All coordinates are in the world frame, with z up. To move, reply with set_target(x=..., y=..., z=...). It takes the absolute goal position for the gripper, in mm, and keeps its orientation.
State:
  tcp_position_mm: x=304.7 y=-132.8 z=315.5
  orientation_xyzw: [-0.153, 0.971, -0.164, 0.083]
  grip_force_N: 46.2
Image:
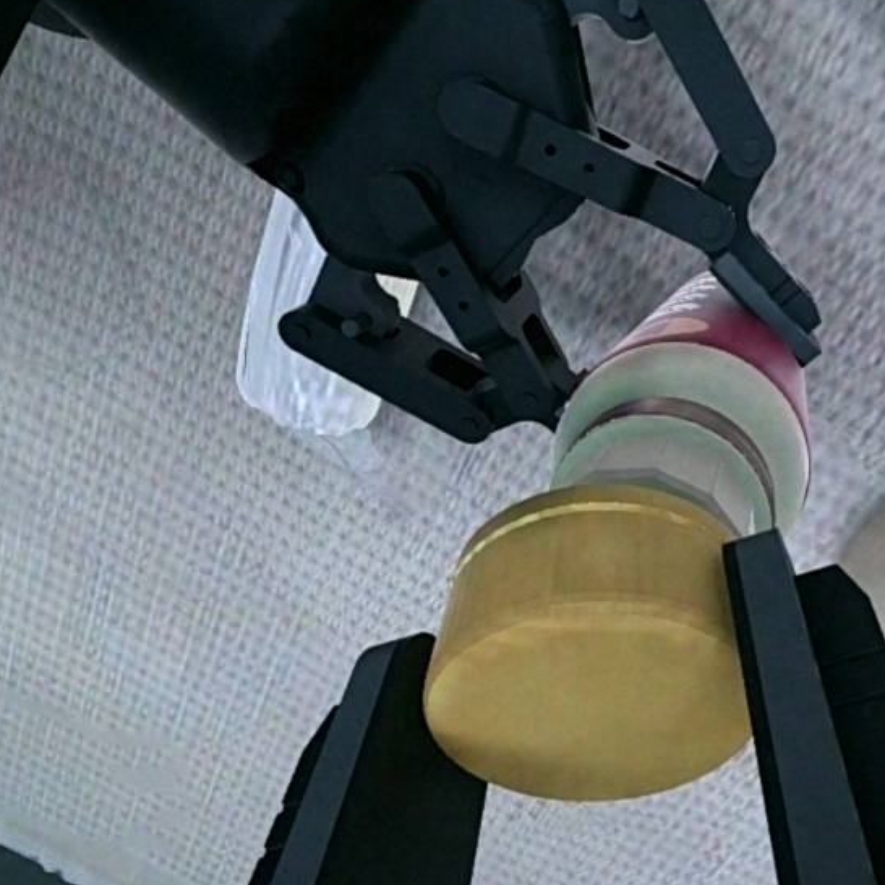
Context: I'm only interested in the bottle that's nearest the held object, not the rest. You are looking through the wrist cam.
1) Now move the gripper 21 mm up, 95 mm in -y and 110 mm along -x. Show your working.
Now at x=304.7 y=-132.8 z=315.5
Move by x=-110.0 y=-95.0 z=21.0
x: 304.7 - 110.0 = 194.7
y: -132.8 - 95.0 = -227.8
z: 315.5 + 21.0 = 336.5
So: set_target(x=194.7, y=-227.8, z=336.5)
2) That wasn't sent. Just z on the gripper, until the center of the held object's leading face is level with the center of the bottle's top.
set_target(x=304.7, y=-132.8, z=307.3)
